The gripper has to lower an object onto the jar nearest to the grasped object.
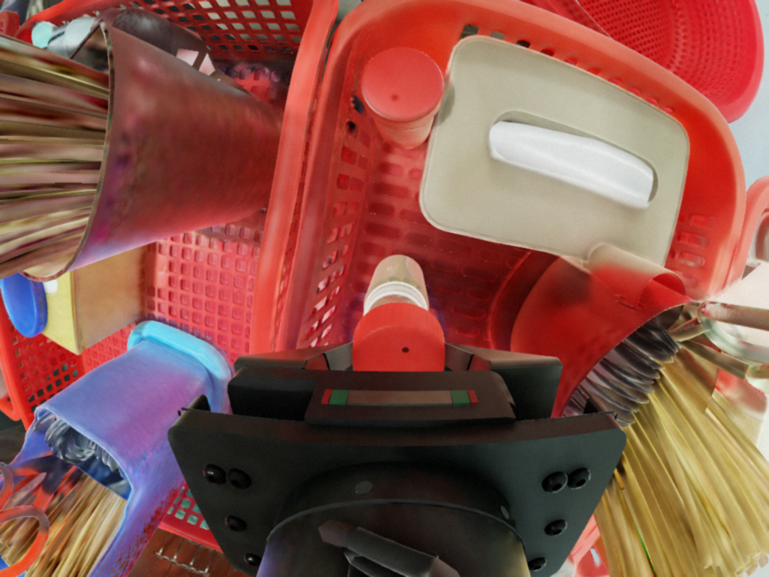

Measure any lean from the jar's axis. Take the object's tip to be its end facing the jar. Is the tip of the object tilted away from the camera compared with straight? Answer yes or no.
no
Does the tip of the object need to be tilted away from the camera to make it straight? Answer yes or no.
yes
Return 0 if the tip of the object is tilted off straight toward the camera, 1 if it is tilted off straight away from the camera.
0
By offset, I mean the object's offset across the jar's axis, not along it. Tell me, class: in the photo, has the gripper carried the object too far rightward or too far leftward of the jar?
It has carried it too far rightward.
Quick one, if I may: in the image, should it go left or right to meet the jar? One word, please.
left
